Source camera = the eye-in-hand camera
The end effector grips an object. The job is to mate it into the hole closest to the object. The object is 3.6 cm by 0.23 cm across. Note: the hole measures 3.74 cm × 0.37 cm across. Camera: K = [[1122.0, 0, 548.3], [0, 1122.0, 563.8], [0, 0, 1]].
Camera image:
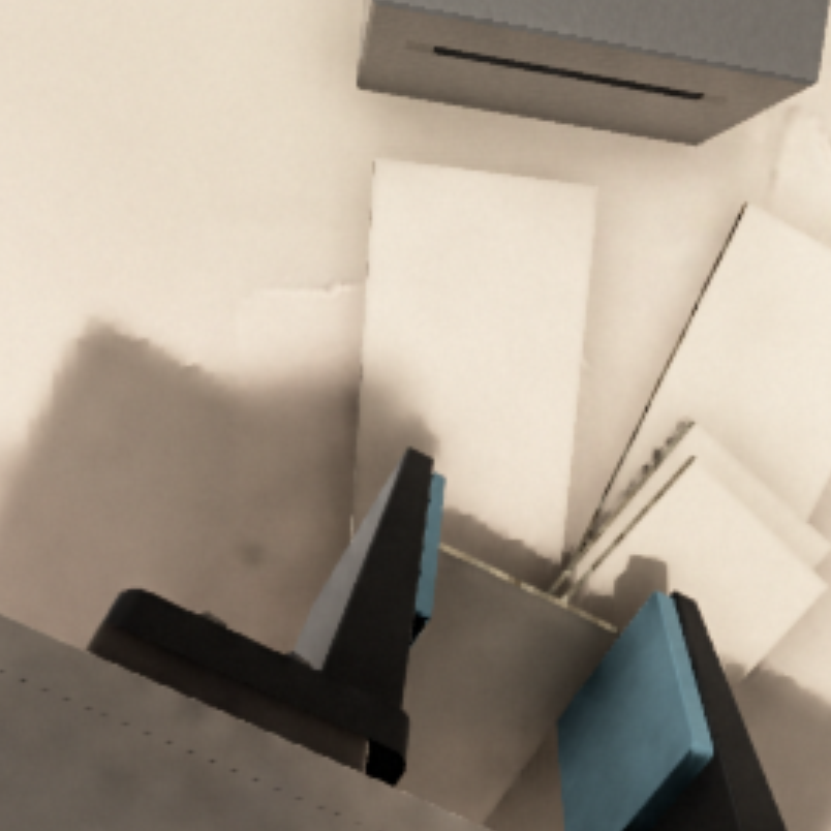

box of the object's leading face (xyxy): [418, 531, 621, 635]
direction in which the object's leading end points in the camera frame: [0.54, -0.78, -0.31]
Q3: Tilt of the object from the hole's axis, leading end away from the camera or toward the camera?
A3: toward
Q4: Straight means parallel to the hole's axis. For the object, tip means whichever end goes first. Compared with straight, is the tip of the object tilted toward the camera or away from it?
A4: The tip is tilted 12° toward the camera.
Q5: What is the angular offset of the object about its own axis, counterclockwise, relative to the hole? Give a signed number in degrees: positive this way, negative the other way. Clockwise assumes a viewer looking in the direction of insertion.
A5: -5
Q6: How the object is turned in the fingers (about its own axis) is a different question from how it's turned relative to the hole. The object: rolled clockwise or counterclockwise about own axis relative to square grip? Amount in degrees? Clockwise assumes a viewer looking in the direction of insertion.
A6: clockwise, 7 degrees
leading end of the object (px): (523, 585)
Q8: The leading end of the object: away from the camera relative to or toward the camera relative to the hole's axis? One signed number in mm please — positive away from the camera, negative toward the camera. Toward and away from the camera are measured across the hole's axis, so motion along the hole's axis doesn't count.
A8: 3.9
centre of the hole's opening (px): (570, 74)
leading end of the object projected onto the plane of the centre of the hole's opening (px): (580, 83)
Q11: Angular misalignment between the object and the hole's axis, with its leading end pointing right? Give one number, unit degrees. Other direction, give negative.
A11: 26
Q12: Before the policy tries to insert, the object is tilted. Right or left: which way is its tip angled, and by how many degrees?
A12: Right, 26 degrees
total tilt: 29 degrees
